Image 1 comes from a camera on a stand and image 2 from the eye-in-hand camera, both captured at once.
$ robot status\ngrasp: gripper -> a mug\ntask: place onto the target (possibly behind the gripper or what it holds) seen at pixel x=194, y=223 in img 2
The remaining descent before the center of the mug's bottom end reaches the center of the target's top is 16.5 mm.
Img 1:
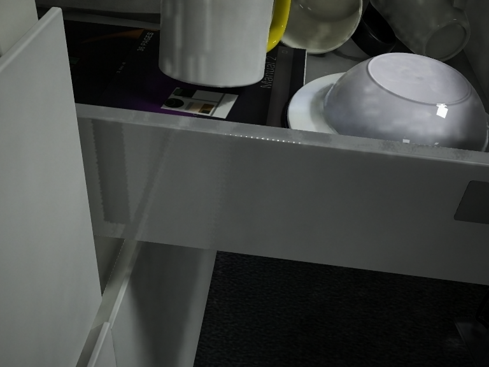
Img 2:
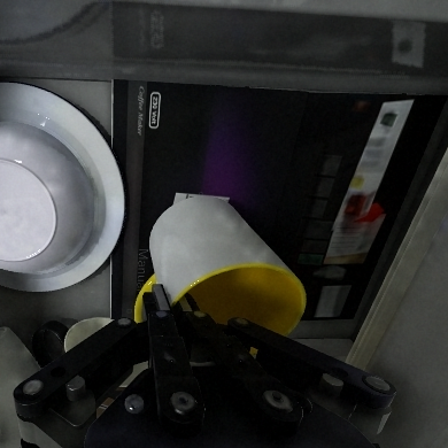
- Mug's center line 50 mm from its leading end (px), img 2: (211, 274)
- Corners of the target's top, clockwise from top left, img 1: (143, 29), (307, 49), (297, 198), (55, 166)
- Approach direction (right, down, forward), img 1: [-0.07, 0.77, 0.64]
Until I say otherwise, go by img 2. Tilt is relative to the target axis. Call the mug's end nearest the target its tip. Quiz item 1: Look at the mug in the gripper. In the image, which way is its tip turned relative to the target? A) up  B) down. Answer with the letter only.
A
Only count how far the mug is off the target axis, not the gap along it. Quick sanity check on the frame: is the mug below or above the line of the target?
Below
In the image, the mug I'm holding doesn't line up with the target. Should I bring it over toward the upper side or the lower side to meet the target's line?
upper
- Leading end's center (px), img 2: (194, 239)
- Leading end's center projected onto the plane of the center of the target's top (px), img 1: (210, 90)
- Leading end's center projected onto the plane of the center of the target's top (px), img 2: (189, 234)
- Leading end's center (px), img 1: (211, 71)
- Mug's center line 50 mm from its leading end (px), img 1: (217, 3)
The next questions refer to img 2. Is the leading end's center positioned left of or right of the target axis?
Left
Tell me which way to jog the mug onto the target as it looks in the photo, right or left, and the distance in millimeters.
Right, 3 millimeters
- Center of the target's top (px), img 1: (204, 96)
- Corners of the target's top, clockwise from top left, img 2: (111, 78), (309, 90), (248, 318), (109, 319)
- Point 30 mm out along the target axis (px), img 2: (204, 232)
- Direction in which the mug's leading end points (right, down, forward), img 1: [-0.11, 0.88, 0.46]
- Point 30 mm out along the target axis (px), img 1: (205, 61)
